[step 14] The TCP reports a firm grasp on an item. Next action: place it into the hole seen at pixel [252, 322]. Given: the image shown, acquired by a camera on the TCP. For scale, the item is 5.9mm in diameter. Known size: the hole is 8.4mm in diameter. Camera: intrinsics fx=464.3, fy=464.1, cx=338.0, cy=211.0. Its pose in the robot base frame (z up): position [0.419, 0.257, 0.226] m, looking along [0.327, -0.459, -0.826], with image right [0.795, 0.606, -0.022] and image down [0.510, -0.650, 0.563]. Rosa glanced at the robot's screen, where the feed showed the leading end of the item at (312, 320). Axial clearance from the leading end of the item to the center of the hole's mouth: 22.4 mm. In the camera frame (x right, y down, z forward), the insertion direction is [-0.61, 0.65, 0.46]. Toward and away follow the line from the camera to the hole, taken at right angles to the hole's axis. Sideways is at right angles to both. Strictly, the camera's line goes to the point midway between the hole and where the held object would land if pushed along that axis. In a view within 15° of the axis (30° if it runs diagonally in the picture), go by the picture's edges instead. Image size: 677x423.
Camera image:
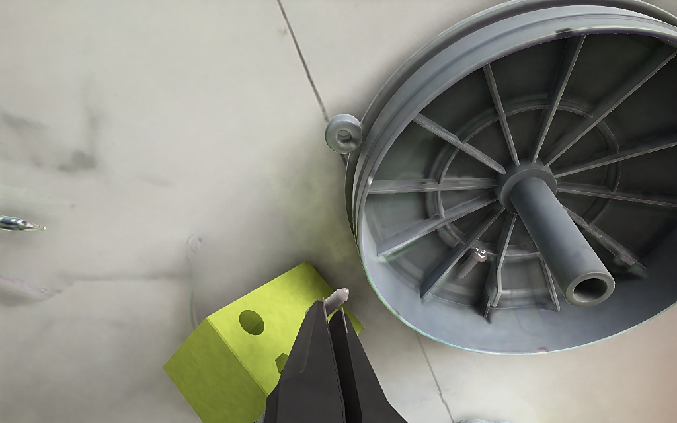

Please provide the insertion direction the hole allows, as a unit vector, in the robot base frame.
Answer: [0.00, -1.00, 0.00]
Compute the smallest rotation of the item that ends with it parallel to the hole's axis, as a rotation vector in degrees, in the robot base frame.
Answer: [-4, 0, -1]
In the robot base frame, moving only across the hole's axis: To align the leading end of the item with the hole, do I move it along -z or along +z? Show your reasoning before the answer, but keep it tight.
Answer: Move down in the image ≈ -11.1 mm, along [0.89, 0.00, 0.45]
Move farther from the camera ≈ 7.5 mm, along [0.45, 0.00, -0.89]
z: -11.1 × 0.45 + 7.5 × -0.89 = -11.7 mm
Answer: -z
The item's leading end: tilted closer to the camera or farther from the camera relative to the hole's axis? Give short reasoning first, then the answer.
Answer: Leading end at (312, 320)
10 mm back along its center line: (335, 300)
If it were straight, that would be at (336, 298)
The difference has a component of 1.8 px closer to the camera
At about 2.41 px/mm, that's 1.8 / 2.41 = 0.7 mm
Its back end leans asin(0.7 / 10) = 4° that way, so its leading end points farther from the camera
Answer: farther
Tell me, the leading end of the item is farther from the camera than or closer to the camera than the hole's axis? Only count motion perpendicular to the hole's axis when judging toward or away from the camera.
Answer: closer
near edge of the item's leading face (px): (306, 327)
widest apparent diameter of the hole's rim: 30 px
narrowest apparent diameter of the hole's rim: 21 px
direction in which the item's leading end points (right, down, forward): [-0.59, 0.61, 0.53]
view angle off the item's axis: 47°
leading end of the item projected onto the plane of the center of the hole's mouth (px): (265, 365)
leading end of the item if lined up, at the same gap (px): (295, 277)
